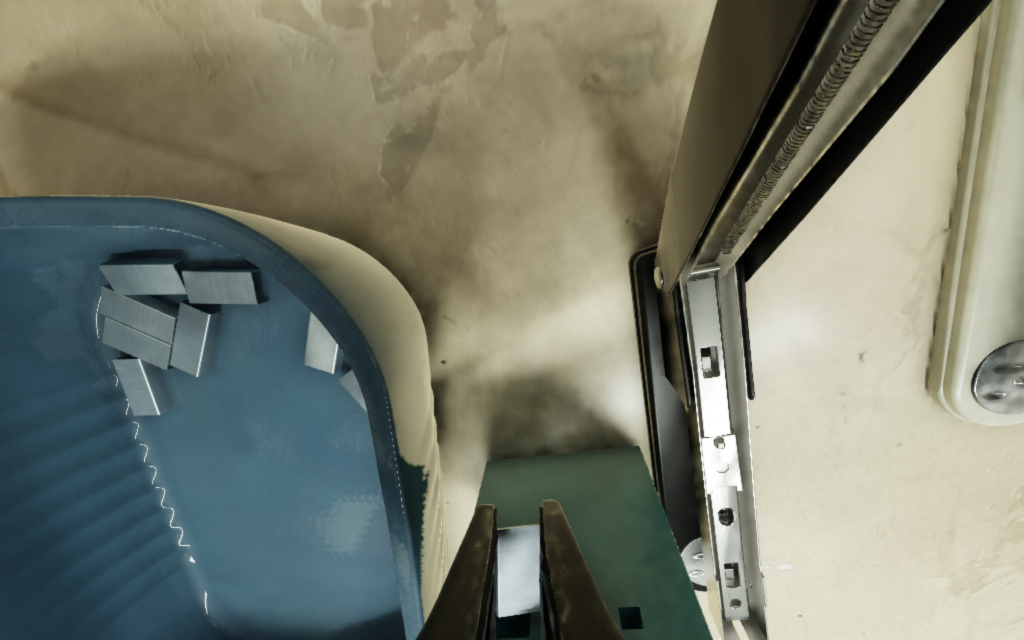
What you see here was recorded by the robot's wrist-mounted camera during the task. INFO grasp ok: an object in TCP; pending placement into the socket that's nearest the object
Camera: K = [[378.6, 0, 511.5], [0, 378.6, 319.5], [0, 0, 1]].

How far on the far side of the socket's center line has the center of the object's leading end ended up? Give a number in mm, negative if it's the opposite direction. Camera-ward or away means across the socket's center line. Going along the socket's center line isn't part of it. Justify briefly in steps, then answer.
Leading end at [519, 602], socket at [503, 622]
Gap along the axis ≈ 3.1 mm
Pushed straight in, it lands at [521, 611]
Its miss has a component of 3.7 px farther from the camera
Scale that way ≈ 3.76 px/mm
Offset = 3.7 / 3.76 = 1.0 mm
Final answer: 1.0
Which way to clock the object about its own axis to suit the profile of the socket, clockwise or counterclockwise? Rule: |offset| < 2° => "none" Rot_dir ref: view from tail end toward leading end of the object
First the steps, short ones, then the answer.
Across its leading end, its midline runs from [495, 606] to [543, 599]
Matched to the socket, that would run from [495, 600] to [544, 604]
So it's rolled about 14° counterclockwise
Final answer: Clockwise
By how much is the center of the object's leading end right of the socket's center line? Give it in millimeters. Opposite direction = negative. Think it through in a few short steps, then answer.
Leading end at [519, 602], socket at [503, 622]
Gap along the axis ≈ 3.1 mm
Pushed straight in, it lands at [521, 611]
Its miss has a component of 21.0 px right
Scale that way ≈ 3.89 px/mm
Offset = 21.0 / 3.89 = 5.4 mm
Final answer: 5.4
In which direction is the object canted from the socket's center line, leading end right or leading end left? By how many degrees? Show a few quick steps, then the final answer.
Leading end at [519, 602]
20 mm back along its center line: [519, 539]
If it were straight, that would be at [505, 542]
The difference has a component of 14.4 px right
At about 4.04 px/mm, that's 14.4 / 4.04 = 3.6 mm
Its tail end leans asin(3.6 / 20) = 10° that way, so its leading end points left
Final answer: 10° left
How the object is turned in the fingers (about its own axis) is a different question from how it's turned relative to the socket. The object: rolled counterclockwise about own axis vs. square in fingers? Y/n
Yes
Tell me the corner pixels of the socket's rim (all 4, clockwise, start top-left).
[479, 609], [530, 607], [529, 637], [474, 639]
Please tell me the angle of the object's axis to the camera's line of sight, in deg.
40
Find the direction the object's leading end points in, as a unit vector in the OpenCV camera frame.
[0.01, 0.97, 0.24]
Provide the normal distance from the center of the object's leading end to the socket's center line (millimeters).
5.5
